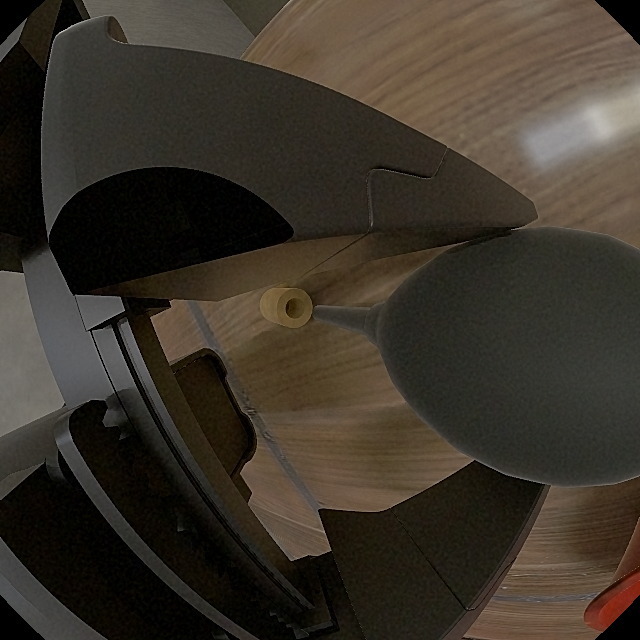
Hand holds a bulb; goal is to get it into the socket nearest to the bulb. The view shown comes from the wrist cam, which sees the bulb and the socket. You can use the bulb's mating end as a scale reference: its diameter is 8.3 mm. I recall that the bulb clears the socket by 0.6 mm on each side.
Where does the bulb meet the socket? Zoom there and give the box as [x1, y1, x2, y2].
[260, 260, 370, 370]
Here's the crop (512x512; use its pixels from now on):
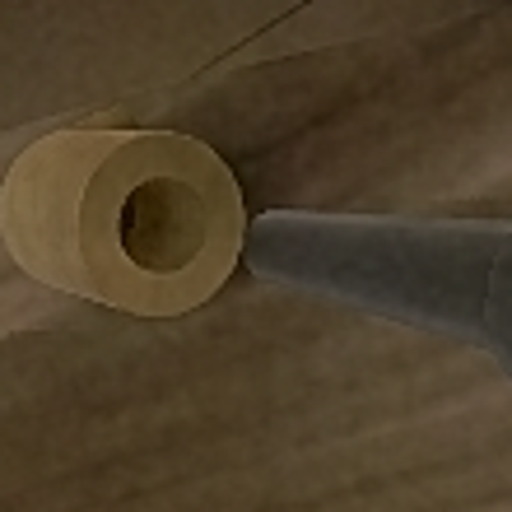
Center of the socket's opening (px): [163, 225]
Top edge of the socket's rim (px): [171, 176]
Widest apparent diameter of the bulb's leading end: 72 px
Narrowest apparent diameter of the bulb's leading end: 60 px
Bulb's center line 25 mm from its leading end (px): [442, 273]
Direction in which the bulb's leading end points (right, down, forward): [-0.55, -0.11, 0.83]
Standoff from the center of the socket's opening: 11.6 mm
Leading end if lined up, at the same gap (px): [215, 234]
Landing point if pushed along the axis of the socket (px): [212, 235]
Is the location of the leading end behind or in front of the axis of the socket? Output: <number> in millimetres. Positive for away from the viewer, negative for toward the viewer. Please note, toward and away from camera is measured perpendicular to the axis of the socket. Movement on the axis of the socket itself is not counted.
5.5
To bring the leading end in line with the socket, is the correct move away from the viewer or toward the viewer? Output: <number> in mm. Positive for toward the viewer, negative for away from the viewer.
5.5
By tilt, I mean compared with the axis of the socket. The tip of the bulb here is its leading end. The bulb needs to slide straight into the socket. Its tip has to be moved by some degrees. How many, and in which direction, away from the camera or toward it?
4.2 degrees, away from the camera.
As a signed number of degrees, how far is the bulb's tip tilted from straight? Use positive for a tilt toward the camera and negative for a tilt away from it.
+4.2°
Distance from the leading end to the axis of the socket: 5.5 mm
